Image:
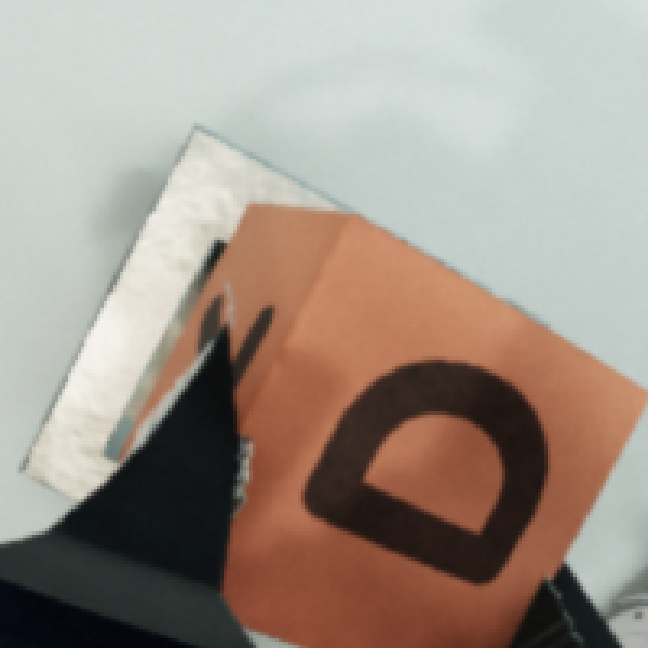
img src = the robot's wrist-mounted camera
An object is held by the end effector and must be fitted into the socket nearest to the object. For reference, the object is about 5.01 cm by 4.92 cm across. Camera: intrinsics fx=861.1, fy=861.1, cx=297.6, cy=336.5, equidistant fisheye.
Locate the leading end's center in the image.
x=307, y=393
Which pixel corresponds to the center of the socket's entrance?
x=269, y=410
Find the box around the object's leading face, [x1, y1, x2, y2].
[116, 200, 480, 560]
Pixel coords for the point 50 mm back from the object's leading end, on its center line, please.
x=425, y=489
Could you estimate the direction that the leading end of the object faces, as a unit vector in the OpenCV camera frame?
[-0.28, -0.17, 0.94]
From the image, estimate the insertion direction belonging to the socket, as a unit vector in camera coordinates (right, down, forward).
[-0.03, -0.18, 0.98]
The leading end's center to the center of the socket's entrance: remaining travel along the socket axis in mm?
Hard to tell at this size: probably 20 to 38 mm. A closer look would settle it.
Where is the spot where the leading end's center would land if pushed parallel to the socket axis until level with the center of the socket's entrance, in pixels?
x=302, y=366
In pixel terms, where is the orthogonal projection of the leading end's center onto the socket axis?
x=268, y=443
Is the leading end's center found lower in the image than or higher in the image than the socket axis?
higher
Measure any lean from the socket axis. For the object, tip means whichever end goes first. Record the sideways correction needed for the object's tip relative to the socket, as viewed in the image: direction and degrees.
Right, 15°
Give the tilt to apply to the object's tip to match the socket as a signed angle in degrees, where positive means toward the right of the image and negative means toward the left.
+15°
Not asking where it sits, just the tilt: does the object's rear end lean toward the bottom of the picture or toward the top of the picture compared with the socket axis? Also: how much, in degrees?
0°
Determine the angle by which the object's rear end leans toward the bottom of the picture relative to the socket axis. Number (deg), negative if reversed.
0
